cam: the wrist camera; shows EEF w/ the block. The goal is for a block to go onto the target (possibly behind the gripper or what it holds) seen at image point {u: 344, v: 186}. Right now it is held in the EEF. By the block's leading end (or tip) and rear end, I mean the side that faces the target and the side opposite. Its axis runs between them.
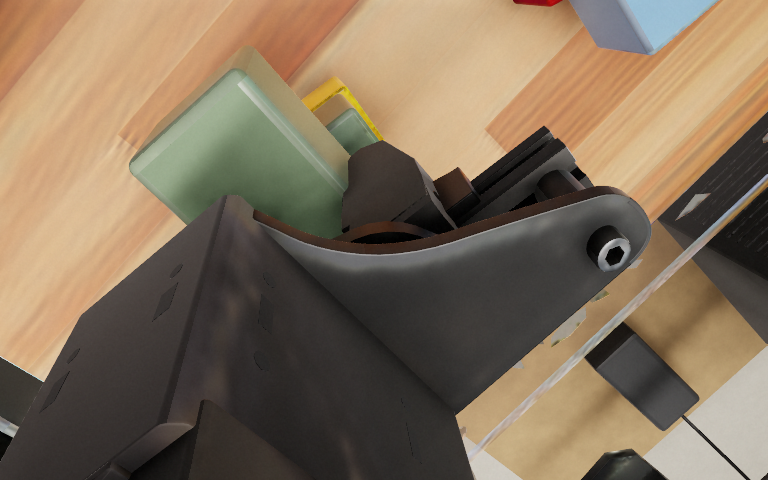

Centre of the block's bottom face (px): [329, 219]
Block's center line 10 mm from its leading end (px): [329, 236]
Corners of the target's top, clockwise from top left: [262, 183], [350, 104], [422, 189], [339, 261]
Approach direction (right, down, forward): [-0.18, -0.35, 0.92]
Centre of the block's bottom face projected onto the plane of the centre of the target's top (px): [325, 209]
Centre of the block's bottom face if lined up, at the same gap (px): [348, 195]
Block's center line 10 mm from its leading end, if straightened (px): [333, 232]
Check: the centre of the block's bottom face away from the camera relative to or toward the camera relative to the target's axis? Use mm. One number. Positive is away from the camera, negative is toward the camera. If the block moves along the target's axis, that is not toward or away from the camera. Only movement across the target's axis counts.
4.1
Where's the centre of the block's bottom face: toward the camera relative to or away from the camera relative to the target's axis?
Away
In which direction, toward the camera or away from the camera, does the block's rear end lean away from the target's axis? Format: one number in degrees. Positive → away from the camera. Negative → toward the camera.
3.8
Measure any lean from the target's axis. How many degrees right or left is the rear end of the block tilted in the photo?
6.4° left.
